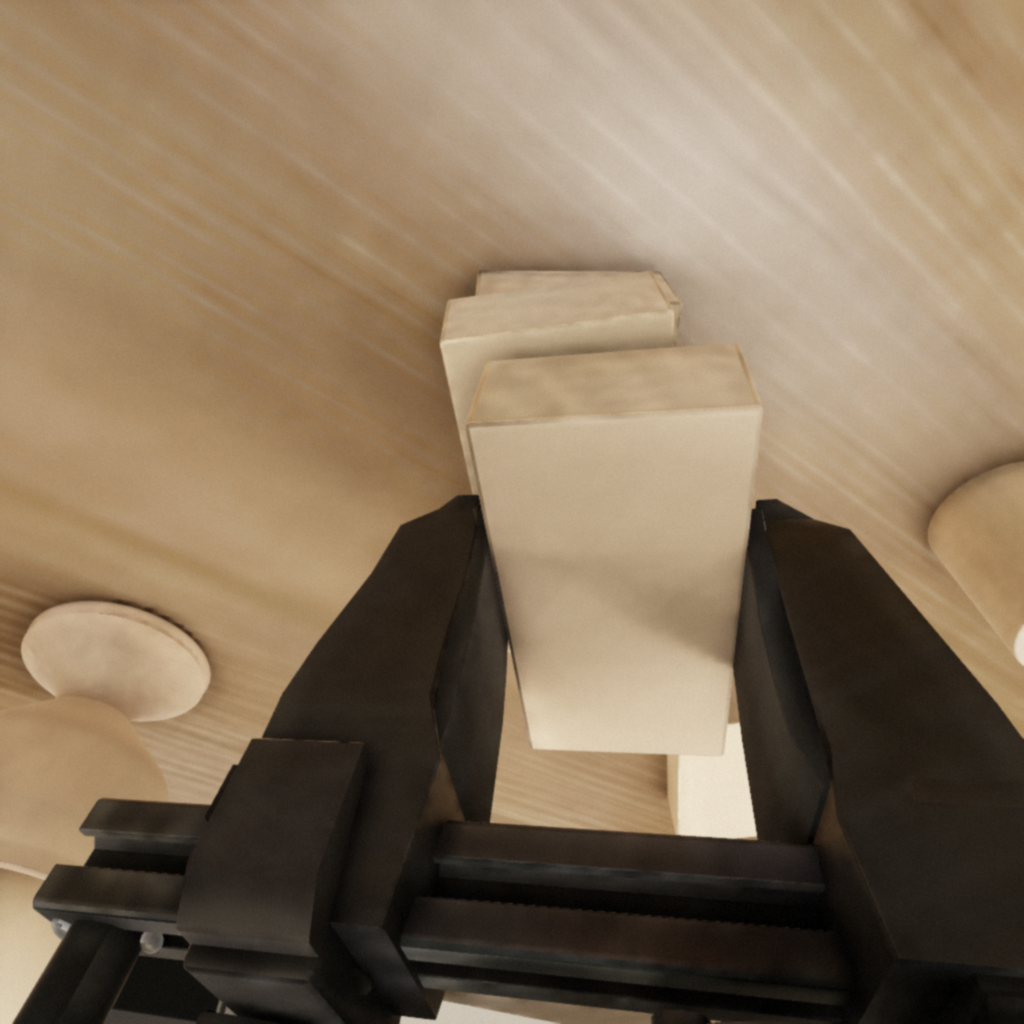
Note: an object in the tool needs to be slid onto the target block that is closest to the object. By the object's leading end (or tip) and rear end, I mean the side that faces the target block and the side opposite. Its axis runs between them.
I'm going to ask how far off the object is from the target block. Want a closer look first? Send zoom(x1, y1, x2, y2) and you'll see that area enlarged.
zoom(330, 70, 960, 700)
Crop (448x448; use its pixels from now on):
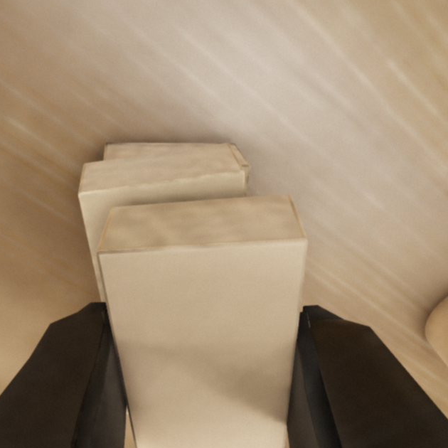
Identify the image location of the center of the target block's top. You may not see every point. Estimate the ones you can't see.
[174, 317]
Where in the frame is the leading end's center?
[204, 337]
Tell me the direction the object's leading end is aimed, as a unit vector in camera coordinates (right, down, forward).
[0.12, -0.61, 0.78]
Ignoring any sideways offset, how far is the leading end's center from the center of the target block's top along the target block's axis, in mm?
5.5 mm
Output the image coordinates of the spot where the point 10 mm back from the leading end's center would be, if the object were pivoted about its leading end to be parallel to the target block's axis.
[212, 372]
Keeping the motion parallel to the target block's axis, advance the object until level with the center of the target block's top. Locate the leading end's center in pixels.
[200, 320]
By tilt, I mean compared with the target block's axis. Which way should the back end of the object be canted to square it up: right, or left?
It should be canted right.
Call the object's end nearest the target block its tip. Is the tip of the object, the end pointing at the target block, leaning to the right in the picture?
Yes
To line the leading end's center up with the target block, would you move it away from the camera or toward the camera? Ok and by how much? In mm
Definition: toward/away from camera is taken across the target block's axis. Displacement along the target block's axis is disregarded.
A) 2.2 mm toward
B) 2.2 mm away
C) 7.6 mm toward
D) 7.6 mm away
A
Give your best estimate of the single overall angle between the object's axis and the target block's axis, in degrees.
8
